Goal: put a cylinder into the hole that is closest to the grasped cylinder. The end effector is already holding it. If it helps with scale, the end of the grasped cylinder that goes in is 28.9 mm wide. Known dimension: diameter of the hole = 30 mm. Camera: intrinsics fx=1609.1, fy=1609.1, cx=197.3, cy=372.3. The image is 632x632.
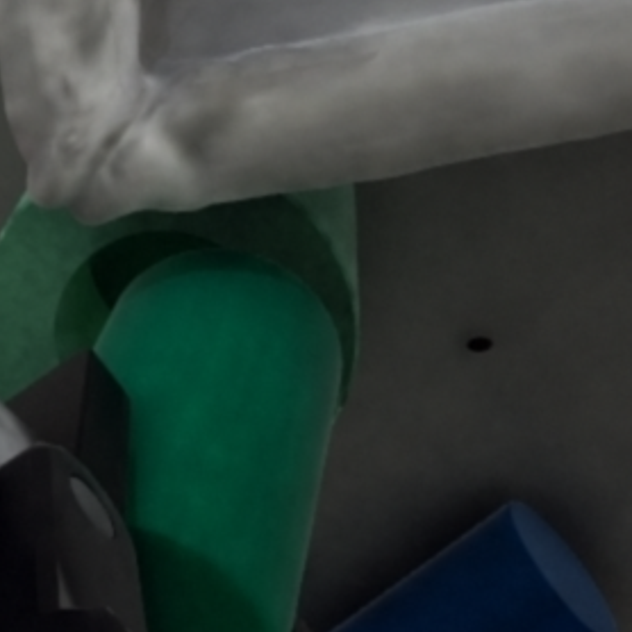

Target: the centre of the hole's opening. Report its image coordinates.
(165, 337)
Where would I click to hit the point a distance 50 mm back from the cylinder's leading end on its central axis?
(143, 593)
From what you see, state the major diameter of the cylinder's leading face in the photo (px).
239 px
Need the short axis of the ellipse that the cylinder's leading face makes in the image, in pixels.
210 px
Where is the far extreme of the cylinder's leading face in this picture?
(200, 456)
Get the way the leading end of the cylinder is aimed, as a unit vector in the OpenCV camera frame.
[0.16, -0.45, 0.88]
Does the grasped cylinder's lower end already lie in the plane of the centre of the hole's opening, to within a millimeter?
No
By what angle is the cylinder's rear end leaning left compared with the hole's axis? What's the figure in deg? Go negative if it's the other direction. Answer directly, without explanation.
4
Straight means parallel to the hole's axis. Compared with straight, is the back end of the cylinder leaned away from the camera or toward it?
Away from the camera
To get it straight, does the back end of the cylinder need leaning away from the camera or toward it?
Toward the camera
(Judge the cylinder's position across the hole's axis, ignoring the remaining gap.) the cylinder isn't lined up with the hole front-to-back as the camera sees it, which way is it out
forward, toward the camera
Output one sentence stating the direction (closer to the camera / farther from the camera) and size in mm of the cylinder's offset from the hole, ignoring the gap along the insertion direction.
The cylinder is 7.1 mm closer to the camera.
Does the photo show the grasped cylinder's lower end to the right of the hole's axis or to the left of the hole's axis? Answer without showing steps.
Right
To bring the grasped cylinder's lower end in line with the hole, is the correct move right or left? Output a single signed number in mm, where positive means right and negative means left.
-7.7
